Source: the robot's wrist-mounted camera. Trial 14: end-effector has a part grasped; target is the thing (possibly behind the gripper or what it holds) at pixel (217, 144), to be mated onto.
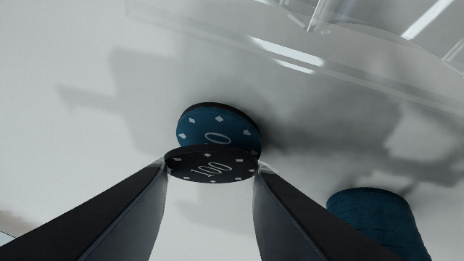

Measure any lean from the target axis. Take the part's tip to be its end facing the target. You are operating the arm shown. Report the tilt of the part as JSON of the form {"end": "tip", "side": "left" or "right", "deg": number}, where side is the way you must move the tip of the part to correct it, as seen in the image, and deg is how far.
{"end": "tip", "side": "right", "deg": 16}

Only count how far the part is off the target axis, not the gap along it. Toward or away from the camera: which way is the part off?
Toward the camera

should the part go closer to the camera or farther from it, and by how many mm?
farther from the camera, 1.6 mm

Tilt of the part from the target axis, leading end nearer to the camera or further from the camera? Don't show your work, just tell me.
nearer

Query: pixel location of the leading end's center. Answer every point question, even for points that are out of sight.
(210, 163)

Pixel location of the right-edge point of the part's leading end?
(256, 166)

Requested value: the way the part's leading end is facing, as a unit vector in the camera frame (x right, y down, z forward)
[0.02, -0.89, 0.45]

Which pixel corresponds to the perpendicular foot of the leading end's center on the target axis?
(210, 165)

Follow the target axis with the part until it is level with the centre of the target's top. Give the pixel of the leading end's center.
(218, 142)
